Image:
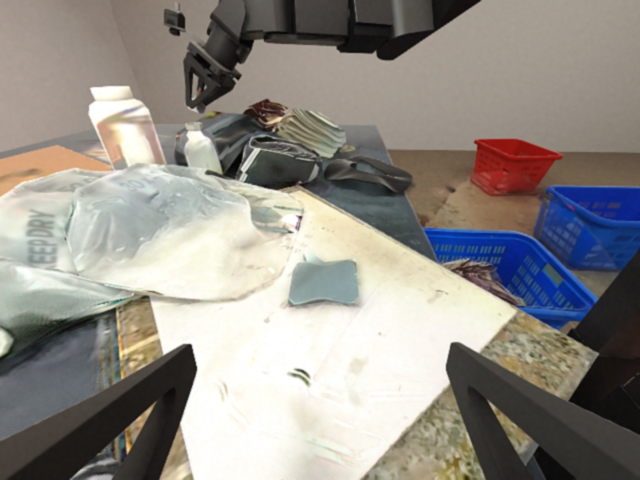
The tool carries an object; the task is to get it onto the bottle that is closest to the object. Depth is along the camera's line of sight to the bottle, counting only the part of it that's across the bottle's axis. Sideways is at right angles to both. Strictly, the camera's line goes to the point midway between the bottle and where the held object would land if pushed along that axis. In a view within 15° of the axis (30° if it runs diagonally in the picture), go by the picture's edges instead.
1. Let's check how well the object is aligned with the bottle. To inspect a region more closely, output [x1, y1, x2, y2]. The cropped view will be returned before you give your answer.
[140, 60, 240, 160]
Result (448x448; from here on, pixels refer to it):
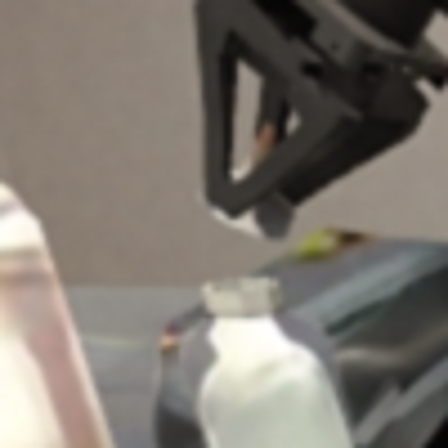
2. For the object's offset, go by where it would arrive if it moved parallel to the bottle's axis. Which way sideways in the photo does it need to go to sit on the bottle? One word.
left
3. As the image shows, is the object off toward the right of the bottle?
Yes
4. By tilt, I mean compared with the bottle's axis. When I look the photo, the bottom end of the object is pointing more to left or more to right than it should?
left
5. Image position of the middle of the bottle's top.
[240, 284]
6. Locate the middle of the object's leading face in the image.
[243, 218]
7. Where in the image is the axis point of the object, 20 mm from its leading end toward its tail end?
[256, 174]
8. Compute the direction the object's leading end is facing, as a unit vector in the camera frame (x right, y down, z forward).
[-0.50, 0.74, 0.45]
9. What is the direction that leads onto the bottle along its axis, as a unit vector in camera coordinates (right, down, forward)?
[0.01, 0.83, 0.55]
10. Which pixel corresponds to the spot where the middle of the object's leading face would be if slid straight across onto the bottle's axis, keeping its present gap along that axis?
[224, 223]
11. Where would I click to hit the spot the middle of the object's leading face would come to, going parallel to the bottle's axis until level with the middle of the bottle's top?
[258, 278]
